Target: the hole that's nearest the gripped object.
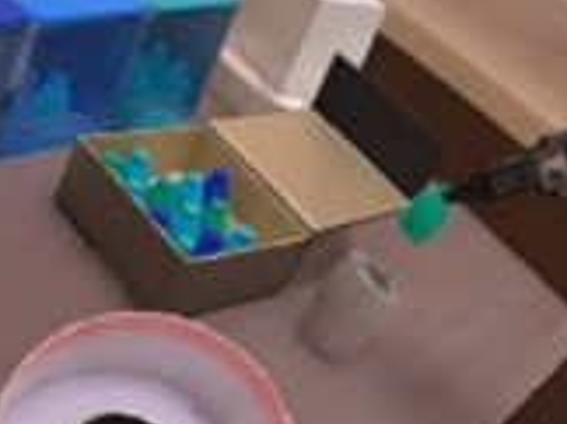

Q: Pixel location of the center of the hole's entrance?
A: (376, 276)
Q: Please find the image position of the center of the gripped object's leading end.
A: (408, 232)
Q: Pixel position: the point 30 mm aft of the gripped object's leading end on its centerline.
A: (439, 201)
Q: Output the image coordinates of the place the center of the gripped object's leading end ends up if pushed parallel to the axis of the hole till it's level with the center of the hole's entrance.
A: (372, 270)
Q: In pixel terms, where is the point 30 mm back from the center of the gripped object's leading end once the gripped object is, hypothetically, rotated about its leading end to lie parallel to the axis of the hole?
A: (438, 200)
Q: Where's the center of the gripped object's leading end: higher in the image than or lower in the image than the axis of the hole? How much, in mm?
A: Hard to tell from this view: probably between 13 mm higher and 2 mm higher. A closer look or another angle would help.
